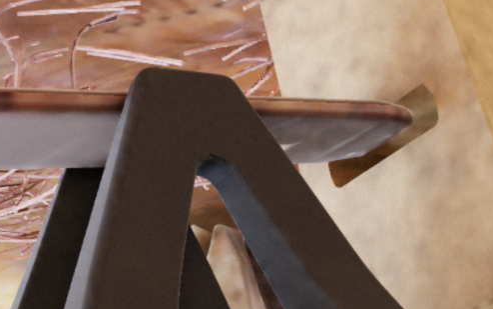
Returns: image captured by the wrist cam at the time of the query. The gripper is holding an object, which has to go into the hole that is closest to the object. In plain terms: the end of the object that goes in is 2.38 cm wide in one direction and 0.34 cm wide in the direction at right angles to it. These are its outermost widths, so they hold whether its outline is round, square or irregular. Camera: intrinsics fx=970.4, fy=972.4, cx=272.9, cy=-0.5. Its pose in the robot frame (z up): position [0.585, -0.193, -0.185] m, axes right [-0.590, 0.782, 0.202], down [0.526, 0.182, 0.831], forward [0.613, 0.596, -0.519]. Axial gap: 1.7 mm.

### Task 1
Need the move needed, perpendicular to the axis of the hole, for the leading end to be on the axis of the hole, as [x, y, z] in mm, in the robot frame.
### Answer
[3.2, 0.0, -1.2]
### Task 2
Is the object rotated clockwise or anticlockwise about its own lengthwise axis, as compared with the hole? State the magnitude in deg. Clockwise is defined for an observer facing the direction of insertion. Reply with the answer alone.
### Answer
6° clockwise
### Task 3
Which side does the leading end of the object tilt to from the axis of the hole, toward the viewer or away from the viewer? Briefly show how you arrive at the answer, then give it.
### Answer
Leading end at (386, 134)
50 mm back along its center line: (125, 132)
If it were straight, that would be at (137, 99)
The difference has a component of 9.6 px away from the viewer
At about 3.46 px/mm, that's 9.6 / 3.46 = 2.8 mm
Its back end leans asin(2.8 / 50) = 3° that way, so its leading end points toward the viewer
Answer: Toward
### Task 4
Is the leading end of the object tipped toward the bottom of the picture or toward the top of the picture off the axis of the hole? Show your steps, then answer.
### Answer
Leading end at (386, 134)
50 mm back along its center line: (125, 132)
If it were straight, that would be at (137, 99)
The difference has a component of 34.7 px toward the bottom of the picture
At about 7.02 px/mm, that's 34.7 / 7.02 = 4.9 mm
Its back end leans asin(4.9 / 50) = 6° that way, so its leading end points toward the top of the picture
Answer: Up
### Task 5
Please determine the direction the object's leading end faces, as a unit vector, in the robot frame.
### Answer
[-0.10, 0.99, -0.06]
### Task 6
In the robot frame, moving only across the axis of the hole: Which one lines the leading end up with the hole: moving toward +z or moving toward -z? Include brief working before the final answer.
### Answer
Move toward the bottom of the picture ≈ 0.7 mm, along [0.52, 0.00, 0.85]
Move away from the viewer ≈ 3.4 mm, along [0.85, 0.00, -0.52]
z: 0.7 × 0.85 + 3.4 × -0.52 = -1.2 mm
Answer: -z
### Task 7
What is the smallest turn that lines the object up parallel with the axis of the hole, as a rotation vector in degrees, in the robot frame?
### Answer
[3, 0, -6]
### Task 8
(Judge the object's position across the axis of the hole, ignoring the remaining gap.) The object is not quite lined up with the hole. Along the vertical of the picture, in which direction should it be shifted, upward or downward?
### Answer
Downward
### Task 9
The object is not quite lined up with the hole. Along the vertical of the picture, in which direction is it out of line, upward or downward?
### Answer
Upward
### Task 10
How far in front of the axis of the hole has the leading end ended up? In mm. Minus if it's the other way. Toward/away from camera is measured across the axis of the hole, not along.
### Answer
+3.4
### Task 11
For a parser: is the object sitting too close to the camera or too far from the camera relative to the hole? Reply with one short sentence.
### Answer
It is too close to the camera.
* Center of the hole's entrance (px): (379, 137)
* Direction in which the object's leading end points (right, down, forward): [0.82, 0.08, 0.56]
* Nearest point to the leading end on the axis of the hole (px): (372, 136)
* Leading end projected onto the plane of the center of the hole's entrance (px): (393, 135)
